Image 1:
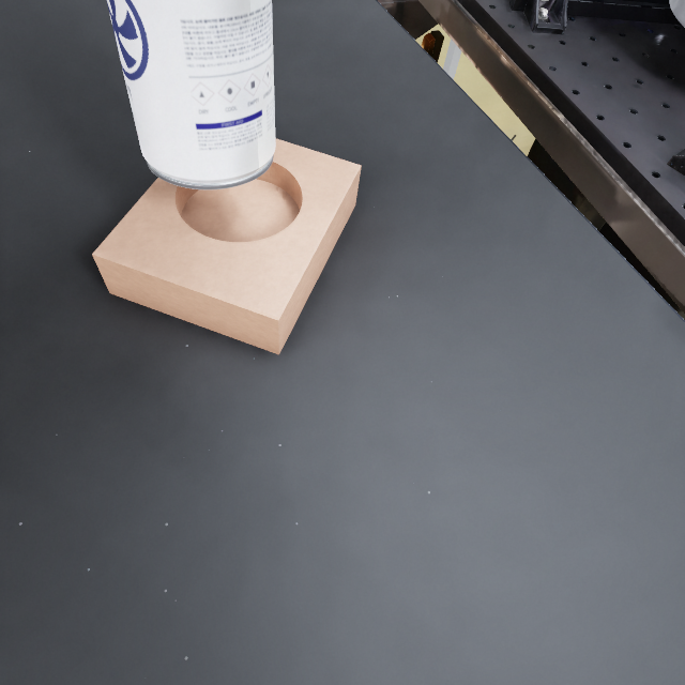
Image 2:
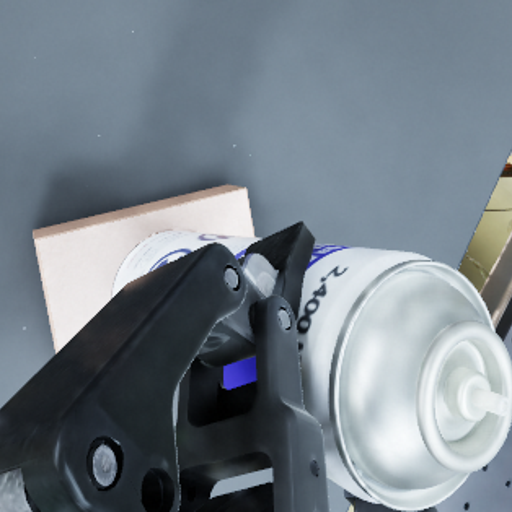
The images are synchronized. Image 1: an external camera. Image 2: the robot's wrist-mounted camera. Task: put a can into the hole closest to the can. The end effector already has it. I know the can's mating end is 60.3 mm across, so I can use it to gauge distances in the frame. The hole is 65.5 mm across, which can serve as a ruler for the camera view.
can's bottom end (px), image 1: [211, 155]
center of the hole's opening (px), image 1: [239, 195]
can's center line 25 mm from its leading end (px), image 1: [204, 102]
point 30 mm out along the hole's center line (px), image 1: [235, 147]
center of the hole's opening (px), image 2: [174, 287]
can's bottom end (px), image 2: [169, 291]
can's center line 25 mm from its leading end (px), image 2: [189, 298]
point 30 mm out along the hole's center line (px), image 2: [190, 301]
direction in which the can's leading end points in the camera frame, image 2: [-0.53, 0.13, 0.84]
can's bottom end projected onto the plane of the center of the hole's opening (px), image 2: [155, 278]
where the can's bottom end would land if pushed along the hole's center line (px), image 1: [217, 202]
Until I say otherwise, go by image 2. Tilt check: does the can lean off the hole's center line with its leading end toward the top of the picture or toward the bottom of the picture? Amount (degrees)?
5° down
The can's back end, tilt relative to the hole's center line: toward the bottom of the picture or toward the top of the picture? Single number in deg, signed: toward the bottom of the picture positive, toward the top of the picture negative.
-5
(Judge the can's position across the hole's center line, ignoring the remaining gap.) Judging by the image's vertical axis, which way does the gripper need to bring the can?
Down
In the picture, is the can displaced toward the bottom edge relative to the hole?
No
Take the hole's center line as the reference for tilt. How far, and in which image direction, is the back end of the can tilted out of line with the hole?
7° to the right
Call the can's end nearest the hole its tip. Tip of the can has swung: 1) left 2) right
1
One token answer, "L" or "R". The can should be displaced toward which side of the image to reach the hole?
R
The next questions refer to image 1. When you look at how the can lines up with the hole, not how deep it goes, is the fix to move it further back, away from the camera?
Yes
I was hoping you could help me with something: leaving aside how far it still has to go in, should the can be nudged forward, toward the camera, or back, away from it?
back
